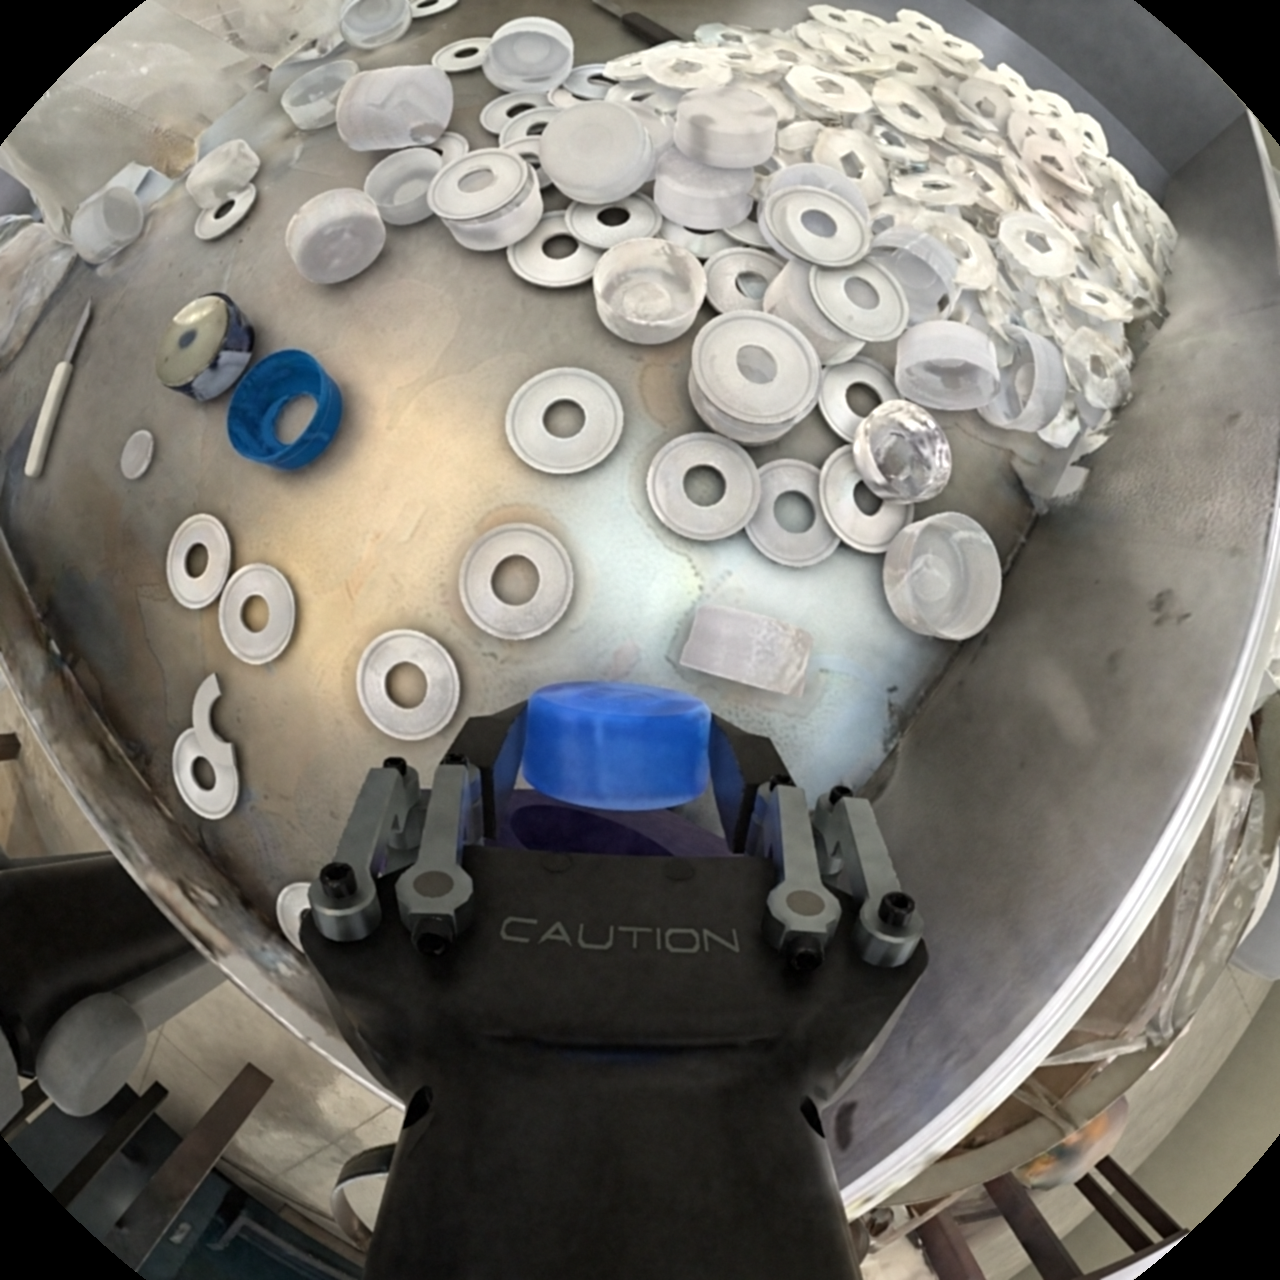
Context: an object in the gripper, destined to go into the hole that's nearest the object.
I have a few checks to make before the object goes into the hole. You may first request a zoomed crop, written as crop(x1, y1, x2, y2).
crop(410, 600, 790, 980)
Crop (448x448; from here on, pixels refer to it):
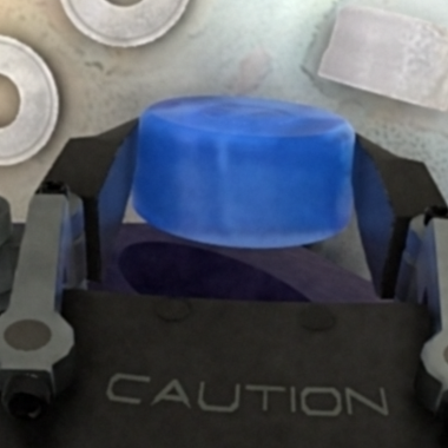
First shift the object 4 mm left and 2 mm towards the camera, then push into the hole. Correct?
Not yet. That move goes the wrong way. Tilt the object's back end 15° right and 7° away from the camera, pivoting on its leading end. Shift the object 4 mm right and 2 mm towards the camera. Then guide it straight in.
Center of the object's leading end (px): (241, 205)
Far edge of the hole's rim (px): (236, 259)
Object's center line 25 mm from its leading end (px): (248, 114)
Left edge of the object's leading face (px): (135, 192)
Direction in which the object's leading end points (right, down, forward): [-0.08, 0.99, 0.09]
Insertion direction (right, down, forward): [-0.35, 0.94, -0.01]
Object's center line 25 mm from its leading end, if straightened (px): (274, 118)
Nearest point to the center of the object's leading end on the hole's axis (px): (255, 213)
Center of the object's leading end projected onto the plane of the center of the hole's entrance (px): (211, 283)
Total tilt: 17°
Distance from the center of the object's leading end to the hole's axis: 5 mm
